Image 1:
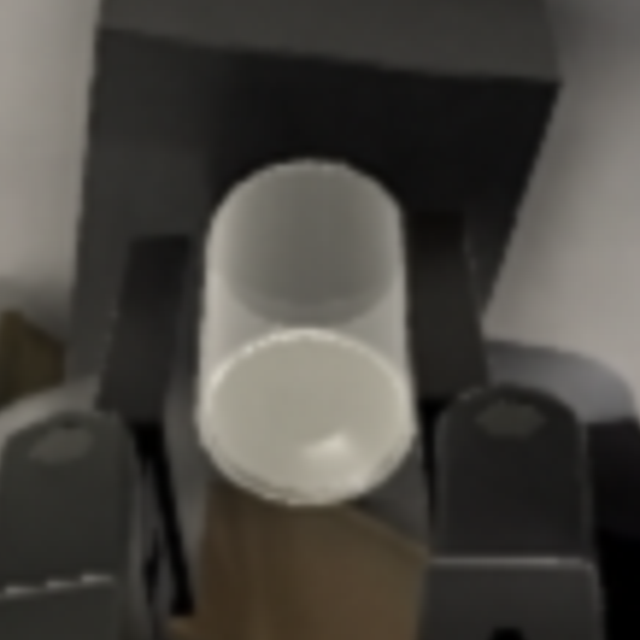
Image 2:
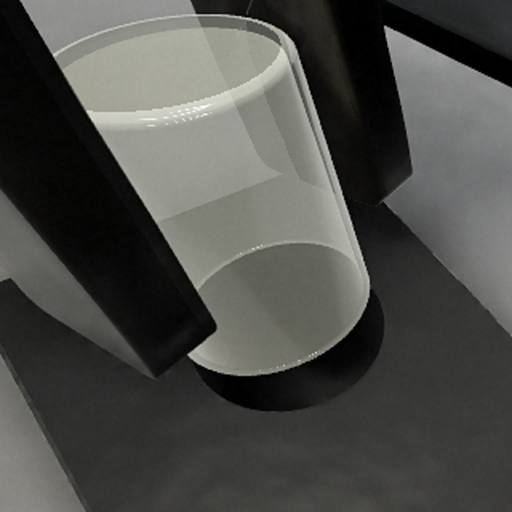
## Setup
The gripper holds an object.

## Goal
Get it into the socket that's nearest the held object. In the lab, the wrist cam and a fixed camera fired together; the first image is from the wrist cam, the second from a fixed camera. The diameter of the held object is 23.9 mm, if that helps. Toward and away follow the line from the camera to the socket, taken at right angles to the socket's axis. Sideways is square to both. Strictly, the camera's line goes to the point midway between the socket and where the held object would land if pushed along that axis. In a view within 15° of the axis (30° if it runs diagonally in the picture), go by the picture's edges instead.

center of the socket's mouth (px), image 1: (309, 233)
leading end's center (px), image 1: (308, 250)
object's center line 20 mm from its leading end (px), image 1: (307, 346)
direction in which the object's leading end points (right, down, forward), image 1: [0.04, -0.43, 0.90]
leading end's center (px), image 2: (277, 300)
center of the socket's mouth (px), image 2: (292, 326)
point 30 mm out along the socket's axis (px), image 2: (259, 168)
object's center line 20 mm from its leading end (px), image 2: (221, 176)
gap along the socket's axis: 4.8 mm
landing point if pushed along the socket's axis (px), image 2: (281, 319)
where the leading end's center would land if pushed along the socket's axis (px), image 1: (308, 222)

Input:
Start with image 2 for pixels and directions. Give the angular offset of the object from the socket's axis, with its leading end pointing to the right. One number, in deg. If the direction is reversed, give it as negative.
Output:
+8

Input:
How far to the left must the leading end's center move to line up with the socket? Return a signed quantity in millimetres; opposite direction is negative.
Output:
-1.1

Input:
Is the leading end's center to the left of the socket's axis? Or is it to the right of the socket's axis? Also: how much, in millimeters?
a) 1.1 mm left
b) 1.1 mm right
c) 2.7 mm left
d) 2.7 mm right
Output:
a

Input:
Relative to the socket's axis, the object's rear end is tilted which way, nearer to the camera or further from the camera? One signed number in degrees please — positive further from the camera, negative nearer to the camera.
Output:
+12

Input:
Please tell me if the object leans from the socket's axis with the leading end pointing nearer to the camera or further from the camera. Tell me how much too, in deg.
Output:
12° nearer

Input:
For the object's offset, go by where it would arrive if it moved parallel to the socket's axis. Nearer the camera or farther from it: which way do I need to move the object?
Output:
Nearer the camera.

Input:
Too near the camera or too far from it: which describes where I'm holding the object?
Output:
Too far from it.
